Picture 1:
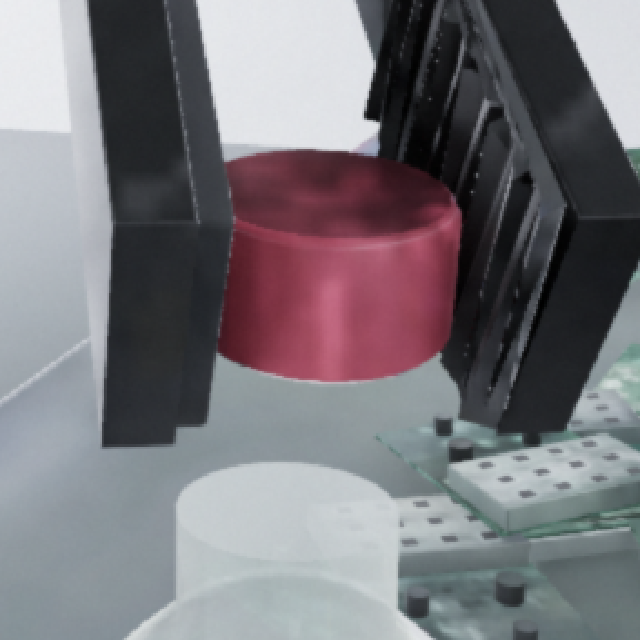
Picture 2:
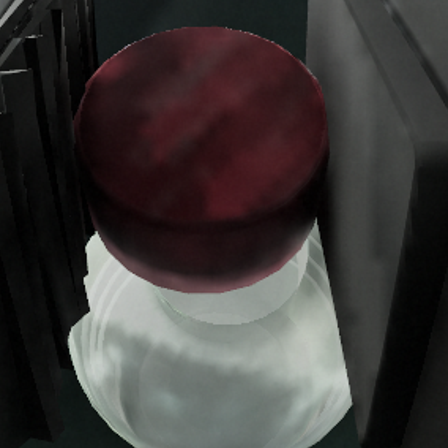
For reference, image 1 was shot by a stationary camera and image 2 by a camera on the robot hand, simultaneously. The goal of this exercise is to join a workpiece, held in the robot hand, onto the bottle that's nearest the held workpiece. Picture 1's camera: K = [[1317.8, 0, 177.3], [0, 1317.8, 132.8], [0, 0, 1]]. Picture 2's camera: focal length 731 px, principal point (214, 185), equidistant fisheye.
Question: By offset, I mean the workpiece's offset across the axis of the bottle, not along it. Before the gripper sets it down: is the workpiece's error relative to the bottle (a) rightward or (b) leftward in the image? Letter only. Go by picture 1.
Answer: a

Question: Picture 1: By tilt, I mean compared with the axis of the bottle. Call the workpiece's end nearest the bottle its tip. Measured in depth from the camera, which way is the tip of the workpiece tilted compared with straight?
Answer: Away from the camera

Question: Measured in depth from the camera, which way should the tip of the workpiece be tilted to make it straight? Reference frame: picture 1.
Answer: Toward the camera

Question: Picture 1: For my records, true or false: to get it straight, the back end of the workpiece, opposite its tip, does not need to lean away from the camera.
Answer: False

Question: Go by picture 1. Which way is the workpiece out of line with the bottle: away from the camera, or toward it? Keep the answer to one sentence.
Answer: It is out of line away from the camera.

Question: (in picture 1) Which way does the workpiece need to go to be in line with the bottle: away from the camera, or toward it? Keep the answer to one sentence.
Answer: It needs to go toward the camera.

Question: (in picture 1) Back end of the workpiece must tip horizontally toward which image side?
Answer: Left
